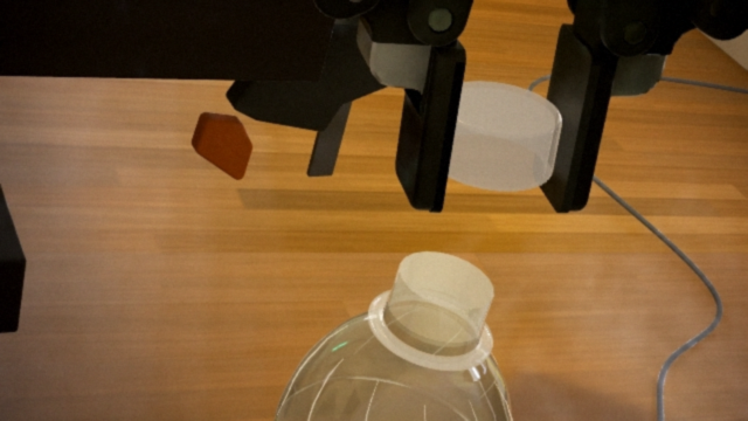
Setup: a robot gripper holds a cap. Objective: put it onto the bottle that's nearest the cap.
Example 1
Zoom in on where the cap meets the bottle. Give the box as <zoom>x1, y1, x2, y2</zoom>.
<zoom>310, 50, 620, 360</zoom>
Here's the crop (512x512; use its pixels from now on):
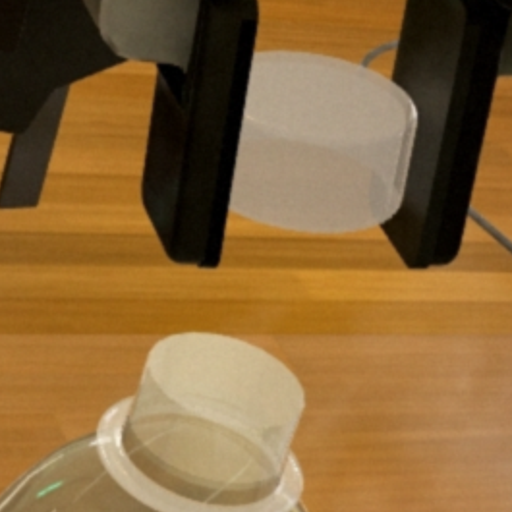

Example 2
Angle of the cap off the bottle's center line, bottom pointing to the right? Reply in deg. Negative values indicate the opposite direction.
7

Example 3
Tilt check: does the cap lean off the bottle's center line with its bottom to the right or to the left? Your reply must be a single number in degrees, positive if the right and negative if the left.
7

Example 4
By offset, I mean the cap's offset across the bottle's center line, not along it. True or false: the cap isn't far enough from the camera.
True

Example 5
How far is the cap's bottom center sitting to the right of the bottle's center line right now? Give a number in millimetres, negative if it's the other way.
0.4

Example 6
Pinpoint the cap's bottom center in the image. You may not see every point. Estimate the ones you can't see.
(296, 181)

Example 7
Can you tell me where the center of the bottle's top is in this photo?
(226, 378)

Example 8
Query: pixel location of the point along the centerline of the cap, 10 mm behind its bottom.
(308, 116)

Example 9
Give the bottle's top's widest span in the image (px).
163 px

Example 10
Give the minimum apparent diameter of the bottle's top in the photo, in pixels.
85 px

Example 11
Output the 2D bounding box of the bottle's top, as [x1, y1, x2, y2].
[147, 331, 304, 428]

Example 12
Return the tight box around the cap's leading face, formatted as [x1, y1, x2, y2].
[191, 133, 401, 234]

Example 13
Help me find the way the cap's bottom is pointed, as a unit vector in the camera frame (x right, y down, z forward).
[-0.12, 0.86, 0.50]

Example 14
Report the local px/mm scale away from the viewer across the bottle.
3.6

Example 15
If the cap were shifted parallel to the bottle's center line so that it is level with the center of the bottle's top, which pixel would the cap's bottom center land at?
(227, 385)

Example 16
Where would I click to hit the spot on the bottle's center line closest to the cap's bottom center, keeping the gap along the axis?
(295, 175)
